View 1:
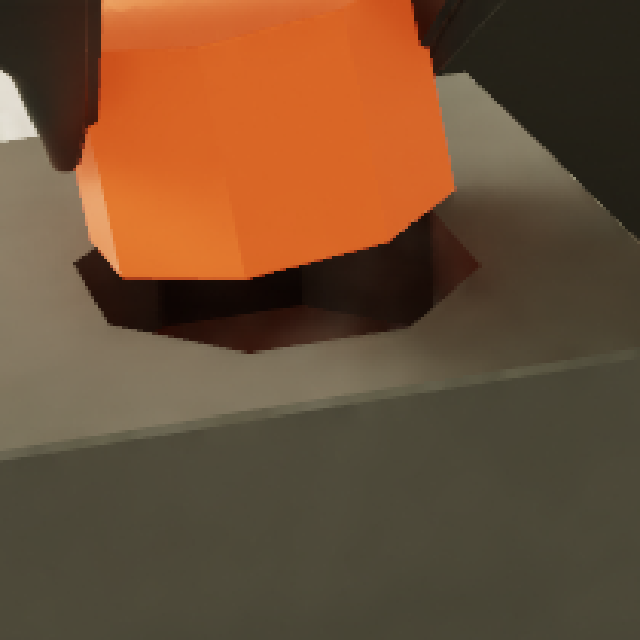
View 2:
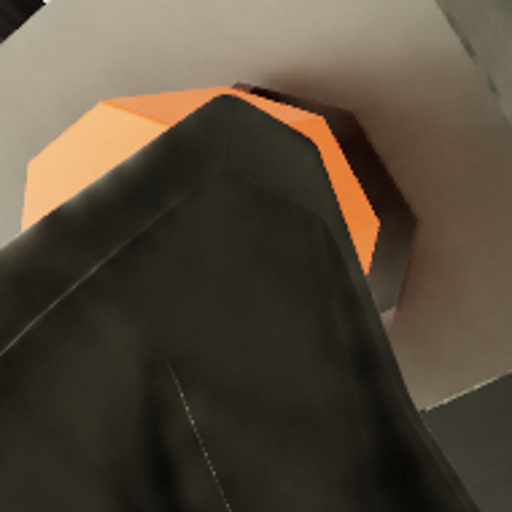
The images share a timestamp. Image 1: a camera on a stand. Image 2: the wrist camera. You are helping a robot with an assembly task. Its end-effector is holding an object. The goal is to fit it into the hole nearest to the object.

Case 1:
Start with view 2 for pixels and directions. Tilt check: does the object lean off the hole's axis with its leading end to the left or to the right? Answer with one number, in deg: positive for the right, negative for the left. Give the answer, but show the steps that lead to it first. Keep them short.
Leading end at (249, 231)
10 mm back along its center line: (193, 250)
If it were straight, that would be at (208, 257)
The difference has a component of 15.0 px to the left
At about 9.08 px/mm, that's 15.0 / 9.08 = 1.7 mm
Its rear end leans asin(1.7 / 10) = 10° that way, so its leading end points to the right
=> 10
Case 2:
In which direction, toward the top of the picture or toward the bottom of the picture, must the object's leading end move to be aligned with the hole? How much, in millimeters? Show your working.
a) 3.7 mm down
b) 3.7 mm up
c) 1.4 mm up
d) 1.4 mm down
Leading end at (249, 231), hole at (267, 234)
Gap along the axis ≈ 3.7 mm
Pushed straight in, it lands at (263, 222)
Its miss has a component of 11.7 px toward the top of the picture
Scale that way ≈ 8.52 px/mm
Offset = 11.7 / 8.52 = 1.4 mm
=> d
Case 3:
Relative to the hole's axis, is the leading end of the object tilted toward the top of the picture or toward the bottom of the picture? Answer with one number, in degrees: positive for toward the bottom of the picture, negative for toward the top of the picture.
3
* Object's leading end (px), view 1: (270, 217)
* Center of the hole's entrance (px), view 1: (274, 264)
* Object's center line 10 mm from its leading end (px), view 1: (247, 107)
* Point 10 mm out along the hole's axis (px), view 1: (268, 156)
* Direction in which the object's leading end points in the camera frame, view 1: [0.22, 0.94, 0.25]
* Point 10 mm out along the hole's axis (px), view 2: (229, 260)
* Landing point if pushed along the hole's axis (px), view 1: (272, 257)
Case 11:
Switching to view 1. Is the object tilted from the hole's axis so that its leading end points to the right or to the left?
Right
